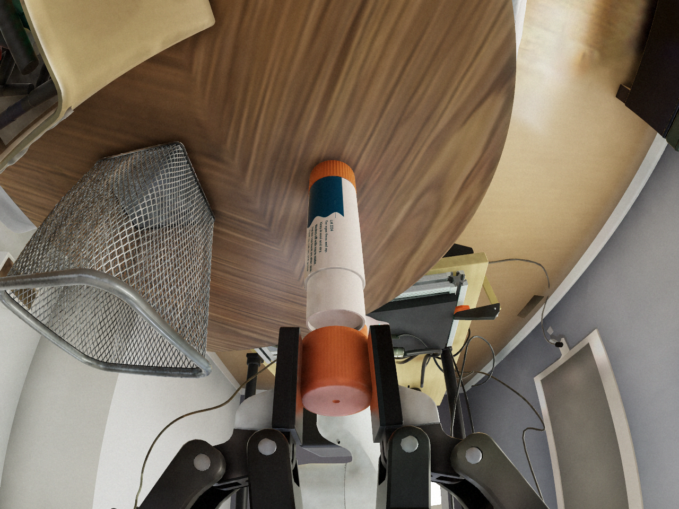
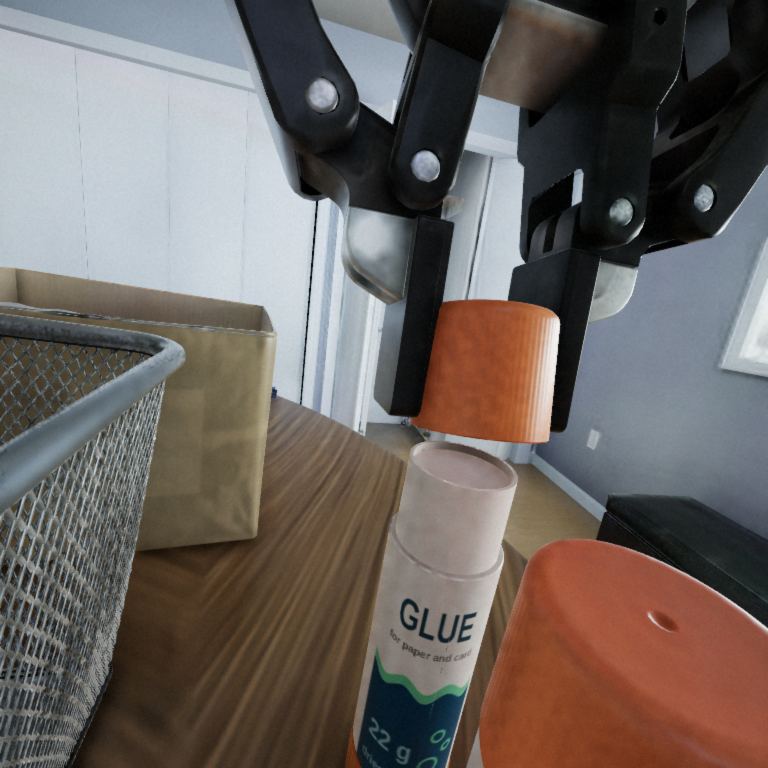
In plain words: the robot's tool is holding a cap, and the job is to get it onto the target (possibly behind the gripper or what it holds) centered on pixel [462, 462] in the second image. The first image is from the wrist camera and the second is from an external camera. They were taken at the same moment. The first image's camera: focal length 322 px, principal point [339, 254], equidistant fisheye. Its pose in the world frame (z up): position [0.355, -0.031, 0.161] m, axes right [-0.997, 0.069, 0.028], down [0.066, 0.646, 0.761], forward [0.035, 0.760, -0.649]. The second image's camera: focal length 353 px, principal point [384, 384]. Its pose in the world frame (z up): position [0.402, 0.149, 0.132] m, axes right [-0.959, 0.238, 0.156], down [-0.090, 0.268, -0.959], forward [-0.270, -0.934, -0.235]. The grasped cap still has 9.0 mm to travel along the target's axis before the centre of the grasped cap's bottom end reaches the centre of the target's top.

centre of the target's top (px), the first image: [335, 324]
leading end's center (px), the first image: [335, 348]
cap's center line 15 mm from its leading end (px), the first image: [335, 379]
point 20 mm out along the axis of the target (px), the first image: [336, 370]
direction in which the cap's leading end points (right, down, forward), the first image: [-0.02, -0.58, 0.81]
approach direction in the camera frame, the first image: [-0.03, -0.76, 0.65]
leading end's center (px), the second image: [476, 430]
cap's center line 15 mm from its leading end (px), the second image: [483, 359]
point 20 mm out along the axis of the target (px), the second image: [482, 376]
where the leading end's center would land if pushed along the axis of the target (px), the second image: [466, 469]
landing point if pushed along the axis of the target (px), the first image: [334, 328]
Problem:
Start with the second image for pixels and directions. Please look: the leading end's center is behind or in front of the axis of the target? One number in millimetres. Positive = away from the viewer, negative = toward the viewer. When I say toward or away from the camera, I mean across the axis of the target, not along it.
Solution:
-3.1
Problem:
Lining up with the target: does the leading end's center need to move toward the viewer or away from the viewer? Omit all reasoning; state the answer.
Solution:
away
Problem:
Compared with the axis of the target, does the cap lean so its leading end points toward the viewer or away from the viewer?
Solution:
toward
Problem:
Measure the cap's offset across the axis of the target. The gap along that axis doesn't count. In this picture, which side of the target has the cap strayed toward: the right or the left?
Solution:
It has strayed toward the right.
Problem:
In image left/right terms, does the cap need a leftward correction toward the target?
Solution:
Yes
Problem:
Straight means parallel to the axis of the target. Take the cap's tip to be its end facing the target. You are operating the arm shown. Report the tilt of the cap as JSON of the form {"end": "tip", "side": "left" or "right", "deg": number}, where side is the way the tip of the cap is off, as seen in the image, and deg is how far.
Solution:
{"end": "tip", "side": "right", "deg": 7}
